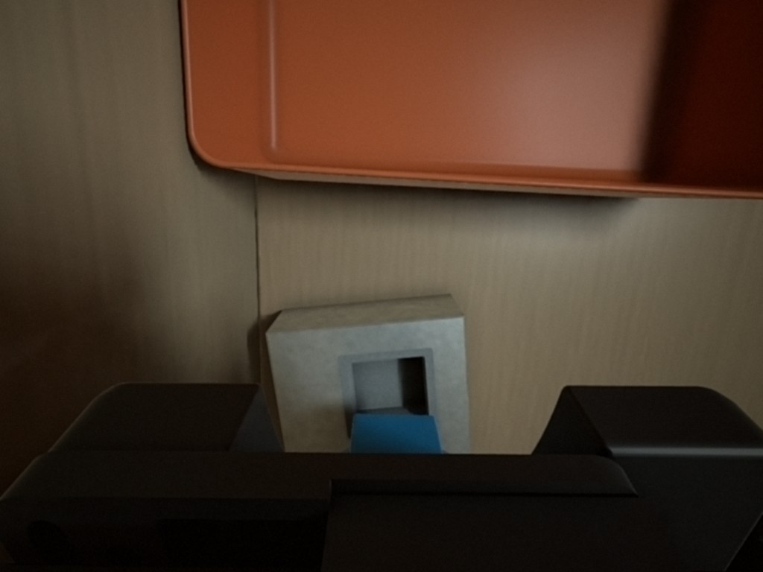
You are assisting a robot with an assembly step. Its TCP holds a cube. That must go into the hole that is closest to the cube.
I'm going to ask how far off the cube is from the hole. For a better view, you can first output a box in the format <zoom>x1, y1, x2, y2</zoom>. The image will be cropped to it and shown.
<zoom>300, 340, 530, 570</zoom>
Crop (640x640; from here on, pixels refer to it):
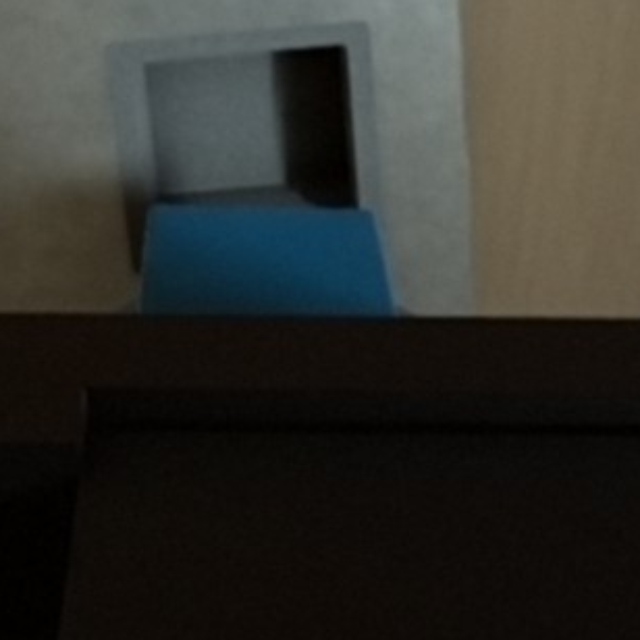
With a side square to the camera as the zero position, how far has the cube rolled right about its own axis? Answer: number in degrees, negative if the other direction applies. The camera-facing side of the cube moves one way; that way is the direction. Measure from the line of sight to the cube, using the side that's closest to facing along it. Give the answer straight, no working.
4
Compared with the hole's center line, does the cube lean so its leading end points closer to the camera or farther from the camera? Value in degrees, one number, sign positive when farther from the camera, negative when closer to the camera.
-1
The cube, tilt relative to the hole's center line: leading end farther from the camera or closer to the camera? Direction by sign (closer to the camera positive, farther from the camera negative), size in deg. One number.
1
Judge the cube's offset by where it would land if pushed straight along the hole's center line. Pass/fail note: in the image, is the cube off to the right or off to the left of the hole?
Off to the right
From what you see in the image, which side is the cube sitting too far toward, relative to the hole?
The right
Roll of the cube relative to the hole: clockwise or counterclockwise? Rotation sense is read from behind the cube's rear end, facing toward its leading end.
clockwise
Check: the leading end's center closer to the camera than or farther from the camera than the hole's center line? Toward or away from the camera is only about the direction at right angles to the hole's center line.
farther
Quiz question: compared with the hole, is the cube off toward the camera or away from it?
Away from it
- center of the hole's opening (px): (247, 151)
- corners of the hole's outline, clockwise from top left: (128, 62), (347, 43), (361, 236), (152, 254)
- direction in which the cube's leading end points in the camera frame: [0.00, -0.25, 0.97]
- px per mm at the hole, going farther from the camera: 6.0
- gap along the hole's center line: 24 mm
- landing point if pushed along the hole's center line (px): (254, 204)
